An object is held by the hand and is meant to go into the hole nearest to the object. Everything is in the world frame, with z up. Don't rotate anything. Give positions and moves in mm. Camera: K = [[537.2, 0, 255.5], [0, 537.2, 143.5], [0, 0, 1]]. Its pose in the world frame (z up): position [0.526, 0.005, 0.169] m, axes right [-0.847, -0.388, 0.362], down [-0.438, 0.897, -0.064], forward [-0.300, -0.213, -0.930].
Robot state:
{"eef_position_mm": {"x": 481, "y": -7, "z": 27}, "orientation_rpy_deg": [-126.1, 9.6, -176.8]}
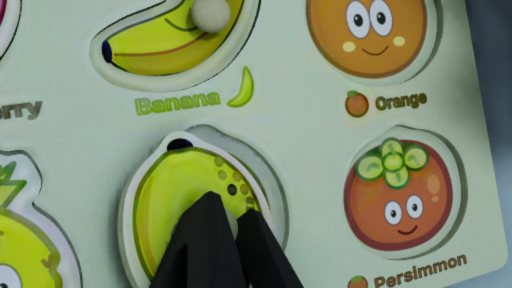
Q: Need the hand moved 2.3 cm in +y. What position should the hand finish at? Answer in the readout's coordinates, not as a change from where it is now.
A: {"x": 481, "y": 16, "z": 27}
